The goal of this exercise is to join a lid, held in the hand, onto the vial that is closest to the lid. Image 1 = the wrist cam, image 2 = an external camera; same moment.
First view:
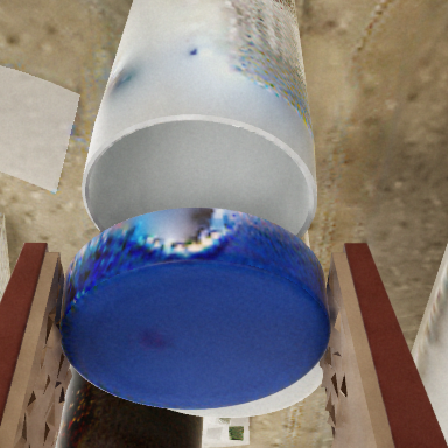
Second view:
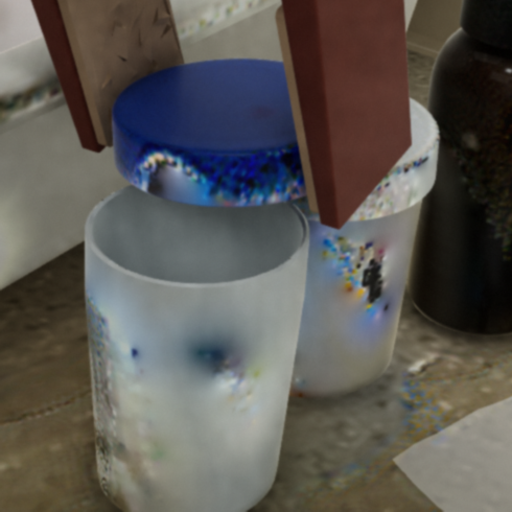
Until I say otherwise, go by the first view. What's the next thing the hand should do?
Tilt the lid's tail end 5 degrees left, pivoting on its leading end. Shift the lid 10 mm closer to the camera. Then push it straight on.
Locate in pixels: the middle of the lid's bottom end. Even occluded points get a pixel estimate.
[194, 292]
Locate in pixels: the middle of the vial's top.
[198, 203]
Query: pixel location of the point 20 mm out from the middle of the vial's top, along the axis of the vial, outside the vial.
[189, 311]
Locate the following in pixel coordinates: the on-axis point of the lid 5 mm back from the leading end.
[195, 319]
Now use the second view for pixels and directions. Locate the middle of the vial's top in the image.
[199, 226]
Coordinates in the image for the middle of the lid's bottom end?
[237, 152]
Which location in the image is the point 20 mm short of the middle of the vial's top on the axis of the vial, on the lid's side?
[204, 117]
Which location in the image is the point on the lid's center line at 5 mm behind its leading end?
[236, 125]
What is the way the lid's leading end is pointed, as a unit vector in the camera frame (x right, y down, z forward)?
[-0.06, 0.91, 0.40]
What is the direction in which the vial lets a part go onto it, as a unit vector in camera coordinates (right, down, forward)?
[-0.13, 0.90, 0.42]
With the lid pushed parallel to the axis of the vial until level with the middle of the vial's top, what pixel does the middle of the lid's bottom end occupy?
[234, 203]
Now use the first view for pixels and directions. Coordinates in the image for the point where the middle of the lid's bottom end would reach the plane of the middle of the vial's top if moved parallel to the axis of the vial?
[198, 243]
